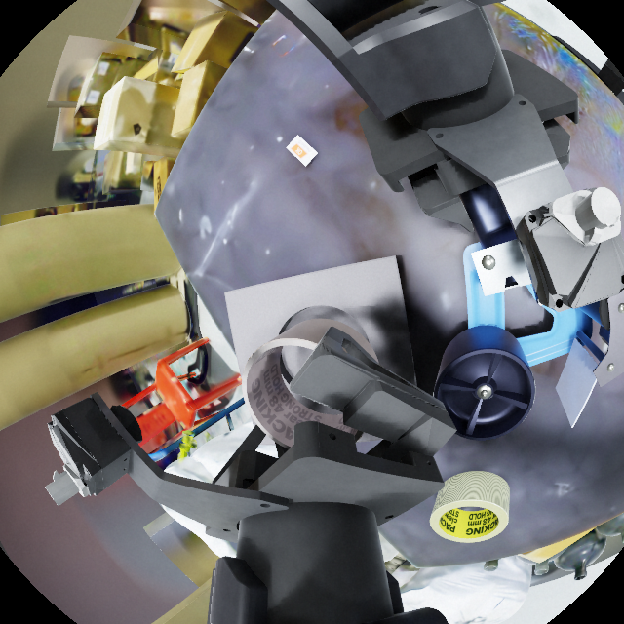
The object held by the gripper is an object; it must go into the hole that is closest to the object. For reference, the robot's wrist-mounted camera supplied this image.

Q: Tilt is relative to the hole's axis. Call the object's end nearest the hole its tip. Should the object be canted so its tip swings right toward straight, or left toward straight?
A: Left
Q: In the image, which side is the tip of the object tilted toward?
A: Right
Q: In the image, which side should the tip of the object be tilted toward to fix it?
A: Left
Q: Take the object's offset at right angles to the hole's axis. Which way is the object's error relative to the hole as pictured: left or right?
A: Right
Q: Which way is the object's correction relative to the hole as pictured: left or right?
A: Left
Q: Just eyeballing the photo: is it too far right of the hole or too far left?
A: It's too far right.
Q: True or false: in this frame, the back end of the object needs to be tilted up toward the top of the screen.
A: True
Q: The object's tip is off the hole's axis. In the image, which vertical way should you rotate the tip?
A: Down
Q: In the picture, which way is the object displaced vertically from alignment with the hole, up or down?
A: Down
